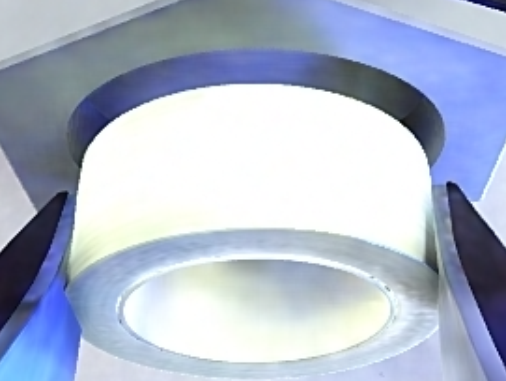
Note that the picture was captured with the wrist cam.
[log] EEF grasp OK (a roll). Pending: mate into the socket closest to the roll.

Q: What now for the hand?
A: Swing the roll's back end 5° to the far side, pivoting on its leading end. Then push it straight in.
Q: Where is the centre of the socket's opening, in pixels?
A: (258, 149)
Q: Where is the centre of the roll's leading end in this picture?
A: (257, 181)
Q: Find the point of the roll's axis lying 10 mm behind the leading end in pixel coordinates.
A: (257, 254)
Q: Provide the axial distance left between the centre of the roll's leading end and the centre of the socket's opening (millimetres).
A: 4.2
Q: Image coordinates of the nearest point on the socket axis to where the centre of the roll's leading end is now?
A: (258, 178)
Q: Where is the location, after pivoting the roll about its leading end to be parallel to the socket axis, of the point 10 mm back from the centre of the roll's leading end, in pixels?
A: (258, 256)
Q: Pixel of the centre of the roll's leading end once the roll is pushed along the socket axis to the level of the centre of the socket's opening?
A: (256, 152)
